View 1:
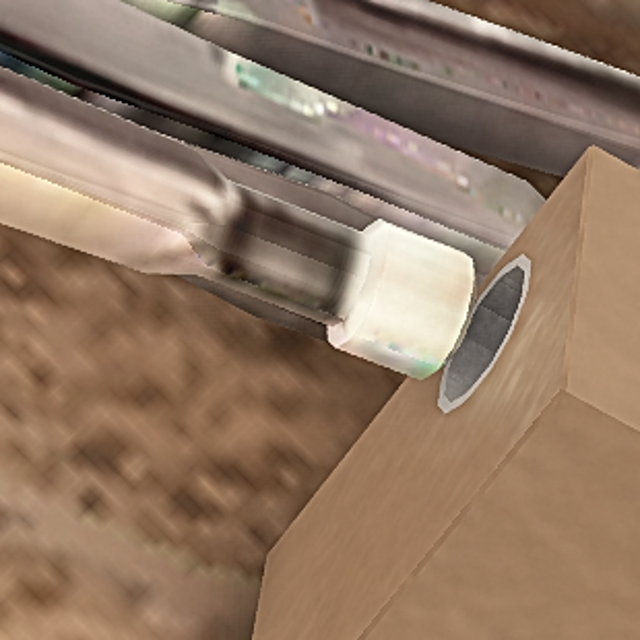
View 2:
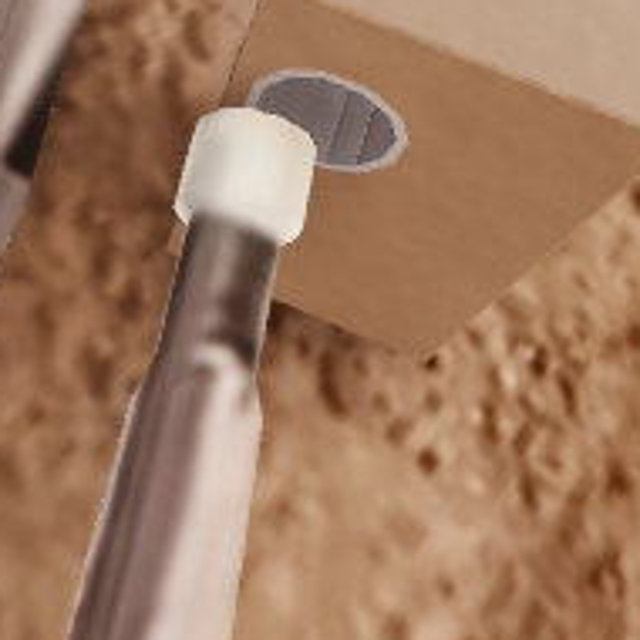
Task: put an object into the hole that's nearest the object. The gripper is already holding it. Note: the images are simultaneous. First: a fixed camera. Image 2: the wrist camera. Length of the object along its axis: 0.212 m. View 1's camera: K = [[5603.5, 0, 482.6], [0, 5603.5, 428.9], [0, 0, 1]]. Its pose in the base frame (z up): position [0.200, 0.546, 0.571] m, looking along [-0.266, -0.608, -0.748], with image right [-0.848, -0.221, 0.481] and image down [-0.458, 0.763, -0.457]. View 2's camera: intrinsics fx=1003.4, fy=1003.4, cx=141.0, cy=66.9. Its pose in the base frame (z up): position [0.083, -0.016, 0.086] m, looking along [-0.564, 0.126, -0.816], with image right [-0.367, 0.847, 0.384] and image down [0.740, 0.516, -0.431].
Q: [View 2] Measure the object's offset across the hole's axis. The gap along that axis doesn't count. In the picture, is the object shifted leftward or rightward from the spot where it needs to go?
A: It's shifted leftward.
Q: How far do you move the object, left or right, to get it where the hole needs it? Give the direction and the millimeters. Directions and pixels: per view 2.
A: 10 mm right
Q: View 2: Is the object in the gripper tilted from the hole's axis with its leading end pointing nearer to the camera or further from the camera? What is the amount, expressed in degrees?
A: nearer, 4 deg
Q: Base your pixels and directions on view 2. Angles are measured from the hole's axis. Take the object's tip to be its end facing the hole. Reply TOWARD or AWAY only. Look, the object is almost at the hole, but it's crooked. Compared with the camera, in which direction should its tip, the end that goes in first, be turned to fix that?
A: AWAY
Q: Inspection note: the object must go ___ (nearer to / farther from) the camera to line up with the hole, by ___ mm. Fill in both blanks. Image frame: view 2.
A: Nearer to, 6 mm
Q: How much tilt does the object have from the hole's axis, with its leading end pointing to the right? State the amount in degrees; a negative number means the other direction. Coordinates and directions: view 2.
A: -8
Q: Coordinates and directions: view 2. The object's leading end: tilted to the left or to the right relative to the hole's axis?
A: left
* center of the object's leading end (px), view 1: (452, 320)
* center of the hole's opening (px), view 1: (484, 333)
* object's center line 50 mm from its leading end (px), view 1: (150, 204)
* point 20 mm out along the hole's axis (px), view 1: (368, 270)
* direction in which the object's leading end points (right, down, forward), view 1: [0.88, 0.33, 0.34]
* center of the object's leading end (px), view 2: (256, 132)
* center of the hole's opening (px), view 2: (324, 122)
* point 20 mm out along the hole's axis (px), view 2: (289, 225)
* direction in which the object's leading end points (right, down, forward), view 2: [0.25, -0.82, 0.52]
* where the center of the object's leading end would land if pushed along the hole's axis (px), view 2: (259, 122)
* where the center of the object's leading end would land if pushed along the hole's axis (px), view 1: (465, 327)
